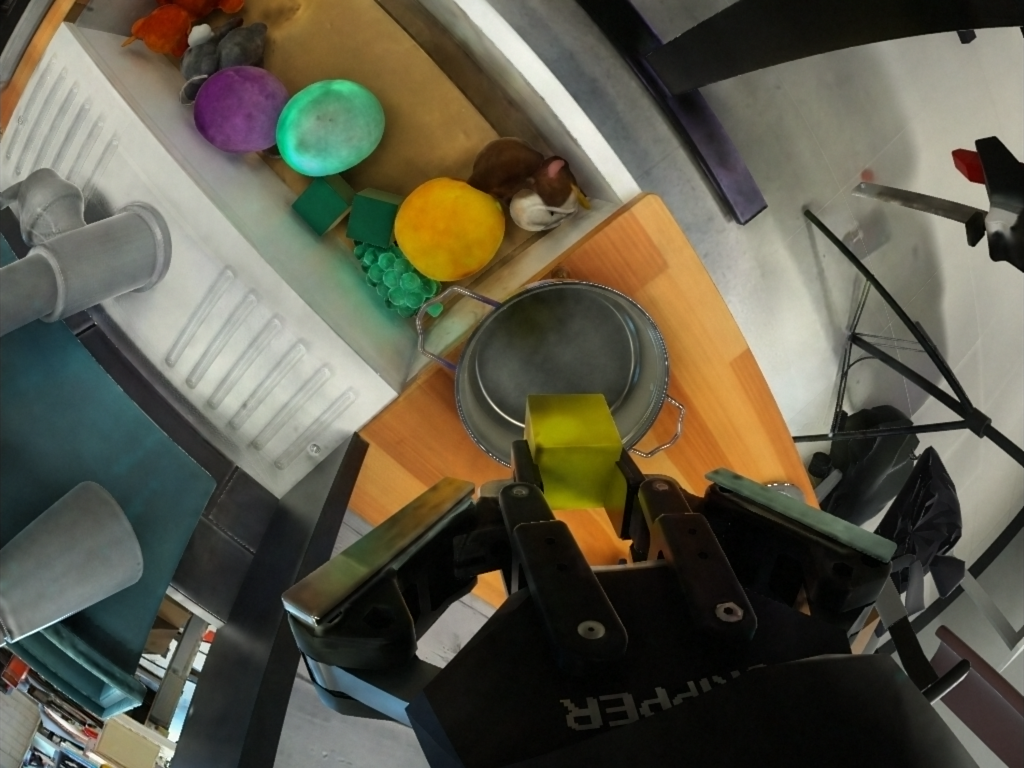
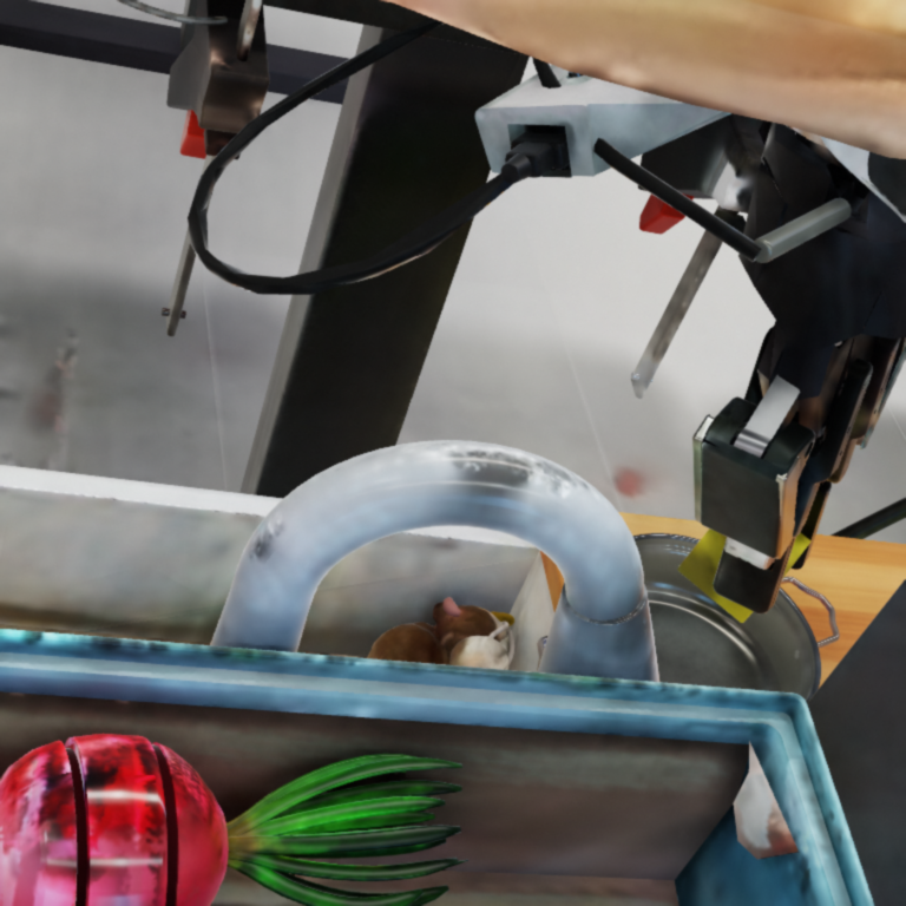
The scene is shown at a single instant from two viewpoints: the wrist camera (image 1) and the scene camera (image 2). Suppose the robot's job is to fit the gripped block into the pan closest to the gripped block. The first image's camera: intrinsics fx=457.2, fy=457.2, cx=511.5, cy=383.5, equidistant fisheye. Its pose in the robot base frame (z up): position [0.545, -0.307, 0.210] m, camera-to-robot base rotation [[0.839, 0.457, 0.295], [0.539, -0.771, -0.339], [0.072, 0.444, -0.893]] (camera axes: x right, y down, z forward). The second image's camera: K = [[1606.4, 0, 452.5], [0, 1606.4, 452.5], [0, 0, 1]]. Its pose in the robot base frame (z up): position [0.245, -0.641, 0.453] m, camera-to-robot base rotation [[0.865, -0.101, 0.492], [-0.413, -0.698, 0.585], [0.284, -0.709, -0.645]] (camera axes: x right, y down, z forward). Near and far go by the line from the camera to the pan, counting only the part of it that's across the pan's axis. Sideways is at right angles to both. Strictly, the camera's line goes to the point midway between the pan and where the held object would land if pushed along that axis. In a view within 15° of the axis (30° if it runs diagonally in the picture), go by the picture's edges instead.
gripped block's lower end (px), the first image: [561, 426]
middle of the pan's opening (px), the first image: [566, 389]
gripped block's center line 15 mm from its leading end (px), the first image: [567, 452]
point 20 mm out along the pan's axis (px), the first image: [574, 411]
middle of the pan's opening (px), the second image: [702, 627]
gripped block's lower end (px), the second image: [724, 578]
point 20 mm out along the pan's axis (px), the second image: [722, 593]
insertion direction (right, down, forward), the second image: [-0.28, 0.71, 0.65]
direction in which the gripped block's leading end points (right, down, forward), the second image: [-0.39, 0.64, 0.67]
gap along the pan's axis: 34 mm
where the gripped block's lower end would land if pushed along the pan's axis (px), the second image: [689, 636]
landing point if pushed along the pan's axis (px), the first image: [548, 386]

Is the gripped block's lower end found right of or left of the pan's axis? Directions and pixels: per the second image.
left

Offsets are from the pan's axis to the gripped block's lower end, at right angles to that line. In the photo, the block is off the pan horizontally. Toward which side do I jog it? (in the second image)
The right side

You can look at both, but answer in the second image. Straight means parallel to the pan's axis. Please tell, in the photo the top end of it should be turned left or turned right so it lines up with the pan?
left

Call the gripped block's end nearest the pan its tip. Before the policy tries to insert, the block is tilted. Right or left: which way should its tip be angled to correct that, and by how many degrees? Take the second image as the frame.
Right, 7 degrees

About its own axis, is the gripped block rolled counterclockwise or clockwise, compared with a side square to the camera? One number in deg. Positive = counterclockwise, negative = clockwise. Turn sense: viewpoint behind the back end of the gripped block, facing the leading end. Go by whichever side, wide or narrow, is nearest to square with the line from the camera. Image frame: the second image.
+1

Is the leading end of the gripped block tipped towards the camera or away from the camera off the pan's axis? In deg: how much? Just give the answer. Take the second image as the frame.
0°

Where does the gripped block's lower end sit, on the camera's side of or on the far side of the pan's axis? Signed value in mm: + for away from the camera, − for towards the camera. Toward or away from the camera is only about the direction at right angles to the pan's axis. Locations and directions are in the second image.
-8

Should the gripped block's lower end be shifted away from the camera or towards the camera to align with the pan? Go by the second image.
away
